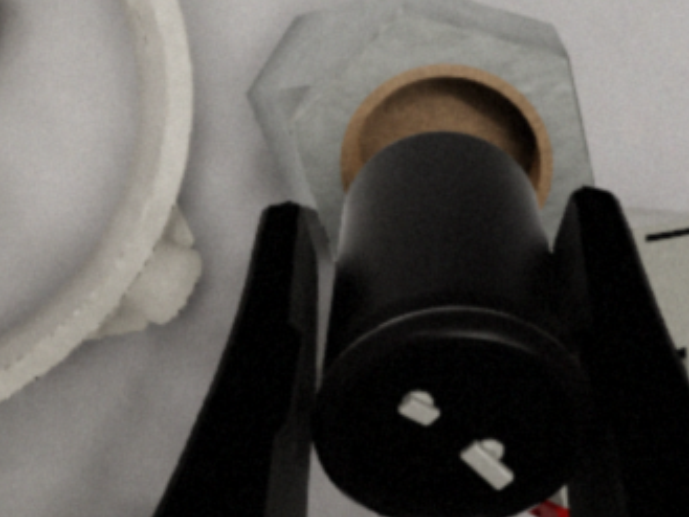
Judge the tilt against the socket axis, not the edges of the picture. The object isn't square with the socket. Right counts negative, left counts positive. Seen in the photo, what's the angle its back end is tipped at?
-3°
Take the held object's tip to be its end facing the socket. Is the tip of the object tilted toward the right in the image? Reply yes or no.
no
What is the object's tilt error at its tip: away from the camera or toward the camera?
The tip is off by 7° toward the camera.
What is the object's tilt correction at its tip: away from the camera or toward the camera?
The tip needs 7° away from the camera.
